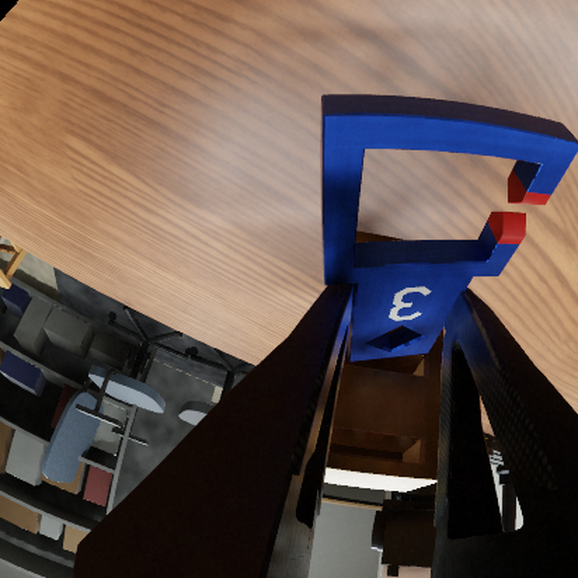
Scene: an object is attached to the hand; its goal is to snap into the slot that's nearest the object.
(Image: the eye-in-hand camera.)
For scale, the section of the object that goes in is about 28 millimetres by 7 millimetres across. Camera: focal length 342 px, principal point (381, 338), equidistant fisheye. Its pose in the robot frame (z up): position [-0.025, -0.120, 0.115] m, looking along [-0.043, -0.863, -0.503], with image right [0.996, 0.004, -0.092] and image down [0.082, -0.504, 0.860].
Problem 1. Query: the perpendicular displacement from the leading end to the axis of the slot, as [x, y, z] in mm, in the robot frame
[-0.8, 0.1, 3.3]
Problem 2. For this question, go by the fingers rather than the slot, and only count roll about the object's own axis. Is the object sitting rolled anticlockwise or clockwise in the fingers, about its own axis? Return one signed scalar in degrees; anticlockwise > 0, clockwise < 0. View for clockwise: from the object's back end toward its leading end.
+14.5
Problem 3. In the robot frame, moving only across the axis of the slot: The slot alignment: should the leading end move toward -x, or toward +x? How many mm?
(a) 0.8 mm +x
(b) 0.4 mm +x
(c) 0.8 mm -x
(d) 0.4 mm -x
c
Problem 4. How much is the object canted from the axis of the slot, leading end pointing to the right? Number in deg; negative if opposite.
+1.2
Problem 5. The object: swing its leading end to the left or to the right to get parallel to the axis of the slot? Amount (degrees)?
1.2° left
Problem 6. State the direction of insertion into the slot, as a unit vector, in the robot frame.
[-0.16, -0.99, 0.00]
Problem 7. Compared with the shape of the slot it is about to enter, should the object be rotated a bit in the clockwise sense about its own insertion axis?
Yes
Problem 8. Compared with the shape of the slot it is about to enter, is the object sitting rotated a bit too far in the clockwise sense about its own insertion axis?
No
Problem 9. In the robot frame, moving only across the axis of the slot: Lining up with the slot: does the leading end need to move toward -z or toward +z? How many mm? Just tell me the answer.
3.3 mm +z
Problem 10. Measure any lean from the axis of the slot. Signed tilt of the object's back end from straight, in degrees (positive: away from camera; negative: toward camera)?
-4.3°
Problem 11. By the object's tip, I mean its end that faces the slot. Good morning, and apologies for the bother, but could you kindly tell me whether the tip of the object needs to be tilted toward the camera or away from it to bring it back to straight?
Toward
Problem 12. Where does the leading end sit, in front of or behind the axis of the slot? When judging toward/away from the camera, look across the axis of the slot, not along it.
Behind
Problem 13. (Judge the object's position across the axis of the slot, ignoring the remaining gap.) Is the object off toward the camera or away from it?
away
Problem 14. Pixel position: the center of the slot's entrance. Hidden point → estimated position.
(383, 359)
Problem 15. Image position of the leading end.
(388, 348)
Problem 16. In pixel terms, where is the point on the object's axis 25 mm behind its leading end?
(400, 312)
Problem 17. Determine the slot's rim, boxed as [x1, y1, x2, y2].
[340, 342, 424, 376]
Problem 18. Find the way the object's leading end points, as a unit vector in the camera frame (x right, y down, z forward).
[-0.12, 0.43, 0.89]
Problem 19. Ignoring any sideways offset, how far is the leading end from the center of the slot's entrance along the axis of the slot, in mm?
2.5 mm
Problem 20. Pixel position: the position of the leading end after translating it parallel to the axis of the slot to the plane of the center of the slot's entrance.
(386, 351)
